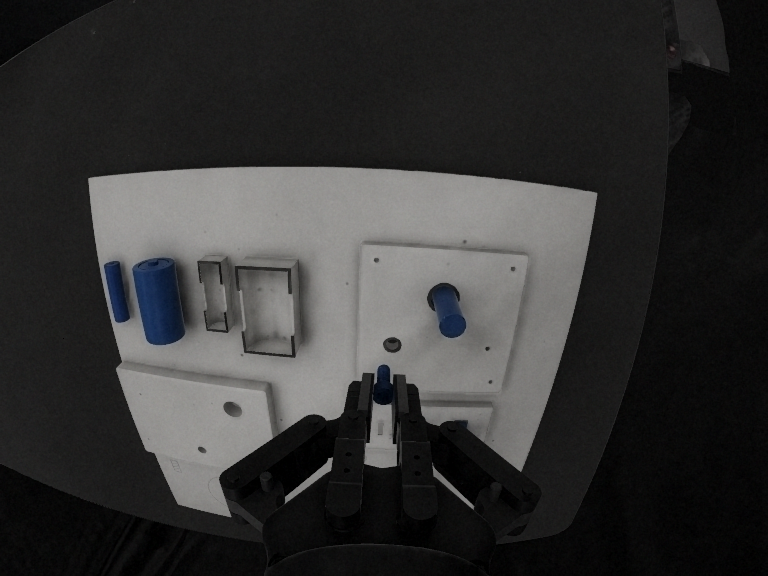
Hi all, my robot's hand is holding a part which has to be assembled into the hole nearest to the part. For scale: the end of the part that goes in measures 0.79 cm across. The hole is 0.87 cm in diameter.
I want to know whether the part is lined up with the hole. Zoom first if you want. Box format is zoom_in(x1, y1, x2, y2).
zoom_in(340, 300, 450, 410)
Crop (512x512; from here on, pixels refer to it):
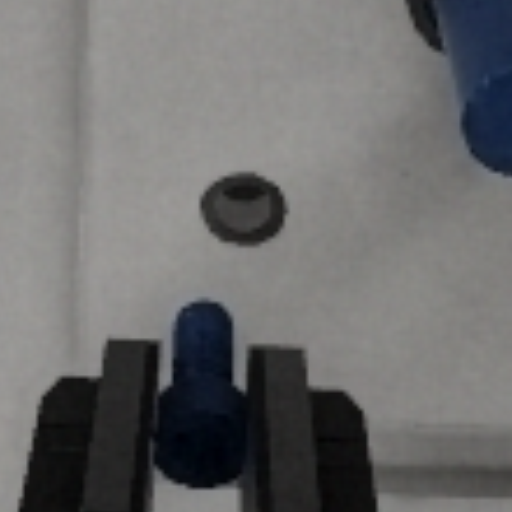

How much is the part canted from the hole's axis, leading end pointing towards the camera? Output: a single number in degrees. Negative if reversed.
0

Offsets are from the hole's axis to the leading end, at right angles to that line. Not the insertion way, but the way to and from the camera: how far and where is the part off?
2 mm too close to the camera

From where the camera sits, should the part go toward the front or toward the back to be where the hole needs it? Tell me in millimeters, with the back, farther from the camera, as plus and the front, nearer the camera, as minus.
+2 mm

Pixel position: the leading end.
x=204, y=324

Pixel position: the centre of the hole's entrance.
x=243, y=209

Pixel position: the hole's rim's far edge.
x=242, y=235

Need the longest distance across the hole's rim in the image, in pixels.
58

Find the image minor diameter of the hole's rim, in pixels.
50

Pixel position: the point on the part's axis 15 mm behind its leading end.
x=202, y=389

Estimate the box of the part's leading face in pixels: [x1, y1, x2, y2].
[174, 299, 233, 348]

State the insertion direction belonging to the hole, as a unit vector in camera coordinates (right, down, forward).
[0.03, -0.37, 0.93]

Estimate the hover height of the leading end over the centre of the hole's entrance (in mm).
34

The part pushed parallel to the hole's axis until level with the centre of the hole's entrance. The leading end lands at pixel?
x=210, y=199

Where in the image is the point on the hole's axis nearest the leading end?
x=241, y=335
